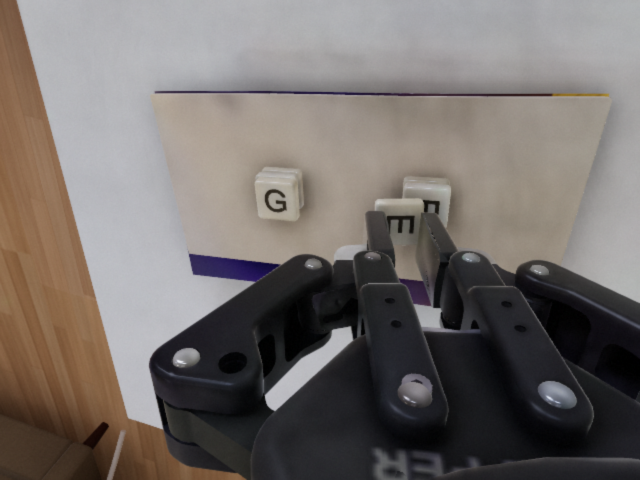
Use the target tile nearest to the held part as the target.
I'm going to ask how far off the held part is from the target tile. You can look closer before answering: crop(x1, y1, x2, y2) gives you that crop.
crop(350, 150, 510, 310)
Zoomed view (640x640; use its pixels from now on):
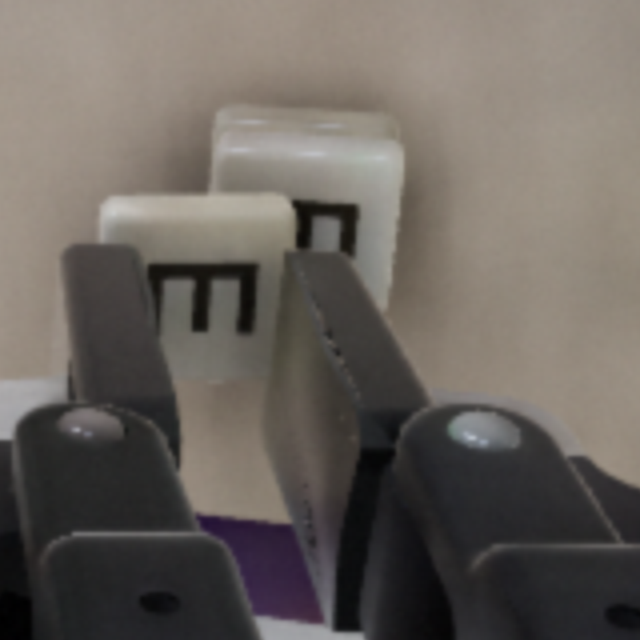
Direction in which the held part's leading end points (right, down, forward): [0.04, -0.44, 0.90]
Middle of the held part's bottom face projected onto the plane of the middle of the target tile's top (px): (200, 238)
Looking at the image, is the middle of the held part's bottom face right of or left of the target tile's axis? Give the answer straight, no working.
Left
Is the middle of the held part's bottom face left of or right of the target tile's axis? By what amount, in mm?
Left, 10.4 mm
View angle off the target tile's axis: 26 deg
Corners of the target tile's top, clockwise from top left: (214, 145), (406, 156), (386, 322), (204, 306)
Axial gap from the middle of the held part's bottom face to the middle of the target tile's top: 9.9 mm
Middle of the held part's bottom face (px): (190, 280)
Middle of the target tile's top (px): (301, 234)
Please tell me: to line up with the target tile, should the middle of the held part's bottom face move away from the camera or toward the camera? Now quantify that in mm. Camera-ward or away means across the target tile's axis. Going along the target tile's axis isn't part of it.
Toward, 2.4 mm
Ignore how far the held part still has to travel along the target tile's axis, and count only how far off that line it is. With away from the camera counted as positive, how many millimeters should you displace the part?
-2.4 mm
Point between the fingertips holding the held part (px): (191, 339)
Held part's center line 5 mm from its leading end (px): (196, 300)
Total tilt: 14 deg
